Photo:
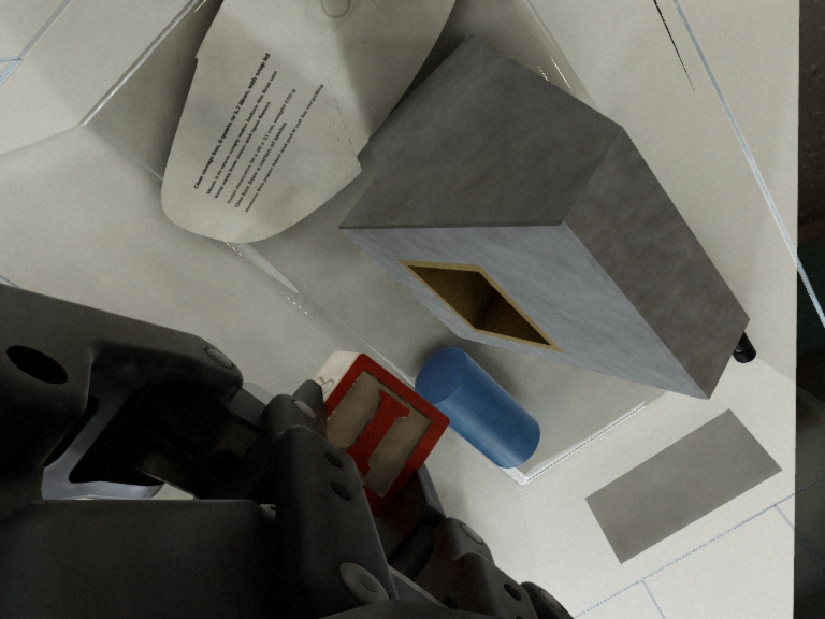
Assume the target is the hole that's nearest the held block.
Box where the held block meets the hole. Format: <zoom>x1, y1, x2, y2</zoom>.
<zoom>260, 160, 580, 480</zoom>
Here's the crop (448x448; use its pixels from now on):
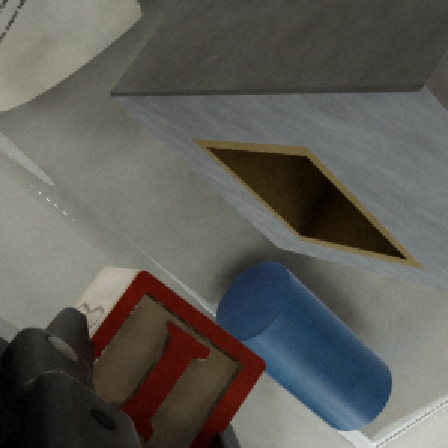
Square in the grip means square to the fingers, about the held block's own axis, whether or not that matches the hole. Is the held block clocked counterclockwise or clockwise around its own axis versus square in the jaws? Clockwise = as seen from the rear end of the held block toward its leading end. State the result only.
clockwise
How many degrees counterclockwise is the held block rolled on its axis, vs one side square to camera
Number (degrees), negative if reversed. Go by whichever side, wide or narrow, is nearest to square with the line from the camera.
-17
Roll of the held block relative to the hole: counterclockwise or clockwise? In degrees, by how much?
counterclockwise, 15 degrees
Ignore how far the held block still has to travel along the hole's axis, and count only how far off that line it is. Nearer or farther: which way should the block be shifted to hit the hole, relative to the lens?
Nearer
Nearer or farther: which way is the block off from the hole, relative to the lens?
Farther
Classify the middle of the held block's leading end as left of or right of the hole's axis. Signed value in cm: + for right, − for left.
-0.8
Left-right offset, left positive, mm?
8 mm
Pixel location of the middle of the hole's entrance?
(303, 201)
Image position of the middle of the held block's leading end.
(181, 310)
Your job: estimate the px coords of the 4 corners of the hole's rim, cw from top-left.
(206, 147), (305, 156), (407, 259), (301, 235)
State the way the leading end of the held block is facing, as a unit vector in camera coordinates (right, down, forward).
[0.56, -0.79, 0.24]
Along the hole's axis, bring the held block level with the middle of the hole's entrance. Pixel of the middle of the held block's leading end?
(262, 187)
